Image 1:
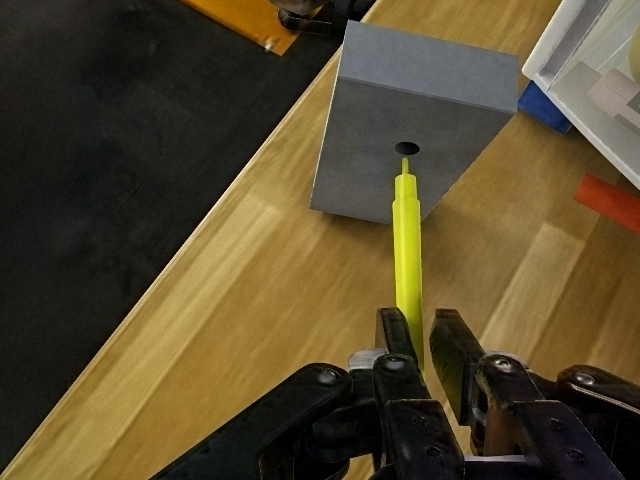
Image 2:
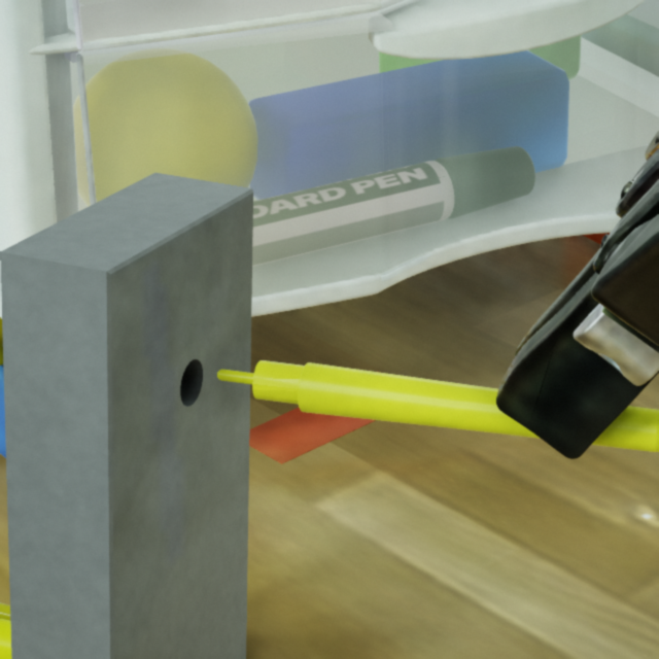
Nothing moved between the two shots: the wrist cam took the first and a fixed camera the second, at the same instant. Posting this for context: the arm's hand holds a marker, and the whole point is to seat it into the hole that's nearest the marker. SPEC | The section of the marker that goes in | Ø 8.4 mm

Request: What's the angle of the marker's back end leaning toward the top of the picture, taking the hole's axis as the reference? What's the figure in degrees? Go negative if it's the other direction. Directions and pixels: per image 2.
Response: 4.1
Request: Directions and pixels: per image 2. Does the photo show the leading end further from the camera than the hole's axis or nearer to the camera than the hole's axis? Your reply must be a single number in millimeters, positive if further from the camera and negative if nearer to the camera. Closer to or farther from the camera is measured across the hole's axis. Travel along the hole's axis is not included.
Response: -3
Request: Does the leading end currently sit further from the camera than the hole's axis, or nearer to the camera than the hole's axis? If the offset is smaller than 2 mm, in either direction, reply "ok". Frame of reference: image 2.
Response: Nearer
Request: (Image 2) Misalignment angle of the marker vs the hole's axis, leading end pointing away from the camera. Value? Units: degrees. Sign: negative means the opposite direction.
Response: -6.4
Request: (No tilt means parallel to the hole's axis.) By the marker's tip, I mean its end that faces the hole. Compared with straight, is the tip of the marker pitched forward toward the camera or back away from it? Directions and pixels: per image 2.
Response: The tip is pitched forward toward the camera.
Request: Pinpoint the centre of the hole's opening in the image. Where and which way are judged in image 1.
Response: (407, 148)
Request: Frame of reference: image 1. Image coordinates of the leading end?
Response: (404, 157)
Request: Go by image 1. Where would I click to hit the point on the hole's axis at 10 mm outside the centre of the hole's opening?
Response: (404, 169)
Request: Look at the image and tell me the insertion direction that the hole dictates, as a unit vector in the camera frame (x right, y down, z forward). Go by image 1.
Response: [0.16, -0.93, 0.33]
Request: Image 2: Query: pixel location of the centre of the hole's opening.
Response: (191, 382)
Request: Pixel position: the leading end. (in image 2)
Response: (217, 374)
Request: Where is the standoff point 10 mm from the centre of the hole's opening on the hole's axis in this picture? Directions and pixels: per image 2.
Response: (232, 391)
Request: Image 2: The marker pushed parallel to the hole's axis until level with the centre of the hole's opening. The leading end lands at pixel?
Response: (188, 368)
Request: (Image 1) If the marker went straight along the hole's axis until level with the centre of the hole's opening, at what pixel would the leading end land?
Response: (406, 143)
